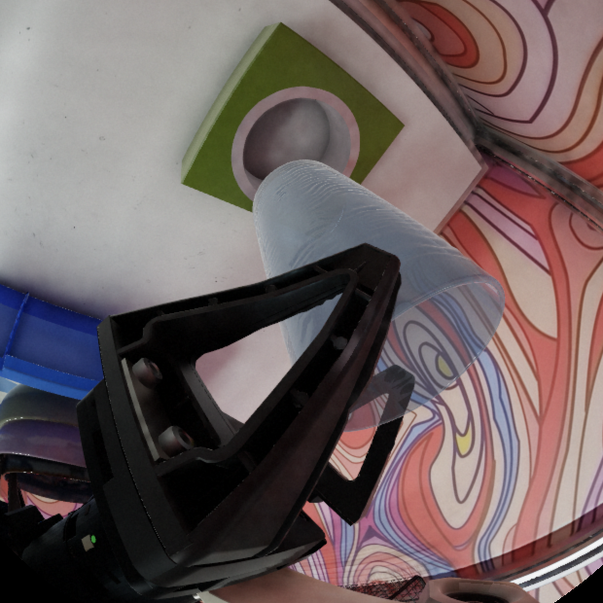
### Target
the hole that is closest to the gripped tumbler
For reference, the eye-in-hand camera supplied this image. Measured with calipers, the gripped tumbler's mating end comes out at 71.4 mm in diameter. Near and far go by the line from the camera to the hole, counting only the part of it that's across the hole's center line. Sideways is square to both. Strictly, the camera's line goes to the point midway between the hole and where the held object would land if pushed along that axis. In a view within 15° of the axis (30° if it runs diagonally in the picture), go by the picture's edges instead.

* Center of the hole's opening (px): [299, 153]
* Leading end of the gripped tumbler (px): [300, 206]
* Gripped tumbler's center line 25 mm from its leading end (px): [312, 222]
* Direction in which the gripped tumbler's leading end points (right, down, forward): [-0.33, -0.51, 0.80]
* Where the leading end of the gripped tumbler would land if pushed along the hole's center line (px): [298, 203]
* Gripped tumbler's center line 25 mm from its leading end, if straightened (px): [313, 225]

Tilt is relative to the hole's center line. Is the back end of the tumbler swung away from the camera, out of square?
No

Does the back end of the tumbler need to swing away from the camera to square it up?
Yes

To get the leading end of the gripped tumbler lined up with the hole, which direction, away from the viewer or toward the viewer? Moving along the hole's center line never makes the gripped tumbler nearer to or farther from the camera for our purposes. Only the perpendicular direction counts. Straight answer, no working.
Toward

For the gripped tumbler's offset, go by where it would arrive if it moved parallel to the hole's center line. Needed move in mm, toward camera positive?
30 mm
